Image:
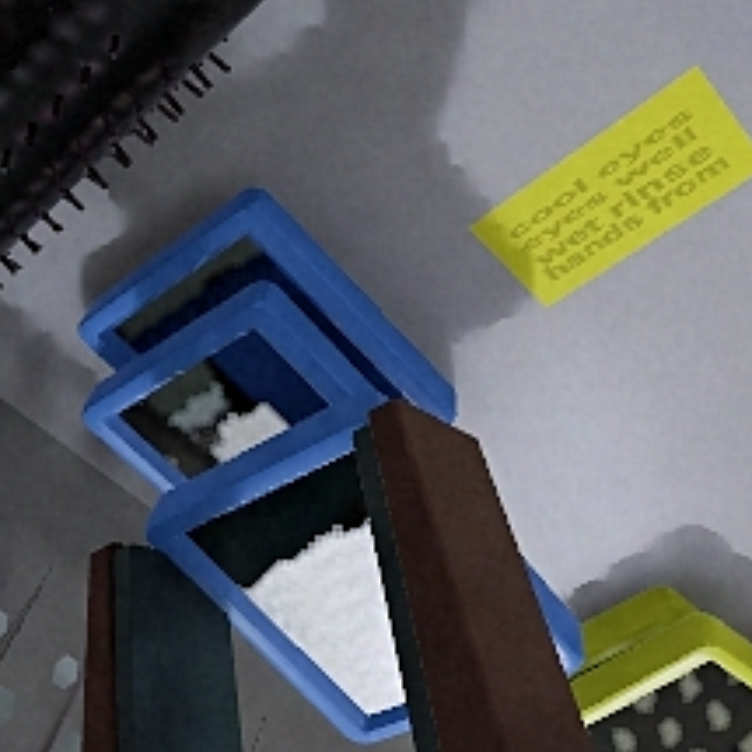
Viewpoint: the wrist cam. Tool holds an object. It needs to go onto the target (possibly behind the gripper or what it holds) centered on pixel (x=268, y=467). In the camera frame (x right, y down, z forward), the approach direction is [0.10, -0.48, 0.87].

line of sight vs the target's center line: 46°
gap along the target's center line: 16.7 mm
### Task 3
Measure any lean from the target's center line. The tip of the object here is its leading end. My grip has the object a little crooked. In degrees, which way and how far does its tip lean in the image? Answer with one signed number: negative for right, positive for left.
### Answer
-2°
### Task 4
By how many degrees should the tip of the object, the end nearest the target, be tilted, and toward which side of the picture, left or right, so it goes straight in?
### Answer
2° to the left
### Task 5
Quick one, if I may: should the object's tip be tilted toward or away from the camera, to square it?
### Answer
Toward
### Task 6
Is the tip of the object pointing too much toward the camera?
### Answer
No
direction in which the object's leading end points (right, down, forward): [0.14, -0.45, 0.88]
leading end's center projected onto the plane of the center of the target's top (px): [375, 478]
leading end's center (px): [368, 562]
